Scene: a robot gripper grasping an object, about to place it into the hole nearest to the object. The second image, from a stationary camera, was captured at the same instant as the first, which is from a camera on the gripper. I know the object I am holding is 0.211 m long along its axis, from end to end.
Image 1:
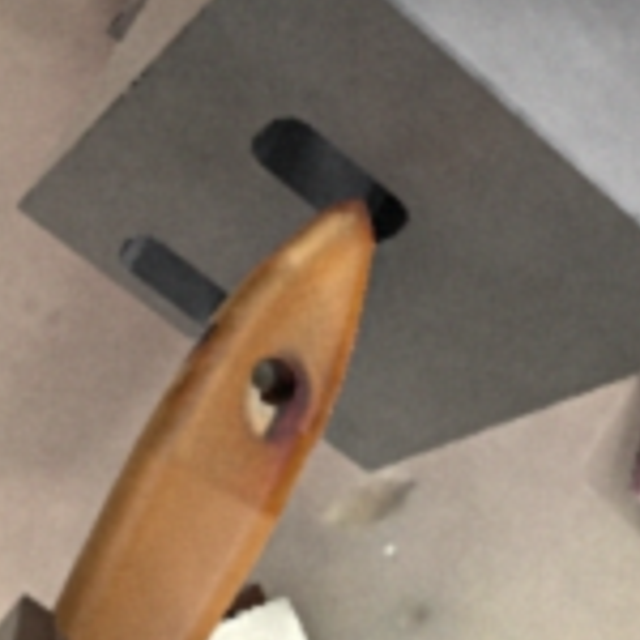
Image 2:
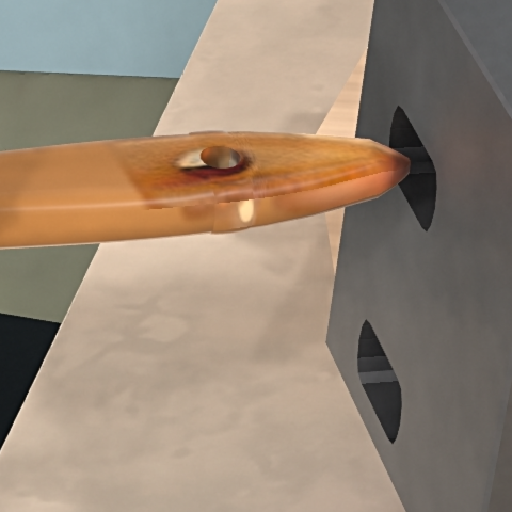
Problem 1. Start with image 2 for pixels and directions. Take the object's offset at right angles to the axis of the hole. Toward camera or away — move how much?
5 mm away from the camera.
